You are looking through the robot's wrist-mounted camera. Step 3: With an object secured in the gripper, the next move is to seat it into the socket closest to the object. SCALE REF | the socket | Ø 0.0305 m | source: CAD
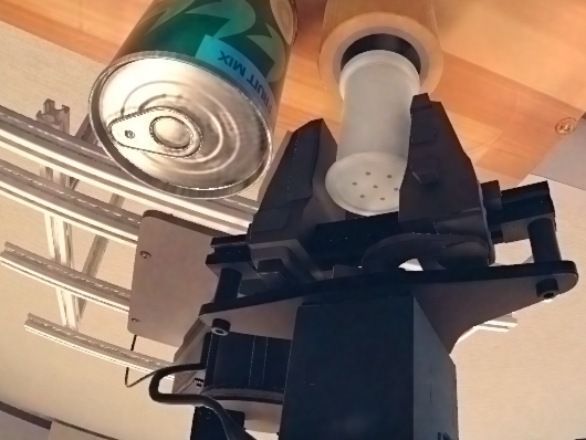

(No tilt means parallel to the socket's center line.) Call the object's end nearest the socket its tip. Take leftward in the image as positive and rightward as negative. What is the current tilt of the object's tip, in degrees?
-2.4°

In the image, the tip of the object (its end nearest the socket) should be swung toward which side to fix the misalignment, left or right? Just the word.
left

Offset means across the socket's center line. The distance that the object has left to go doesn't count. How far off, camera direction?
2.3 mm too far from the camera.

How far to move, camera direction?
2.3 mm toward the camera.

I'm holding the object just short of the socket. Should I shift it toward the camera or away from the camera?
I should shift it toward the camera.
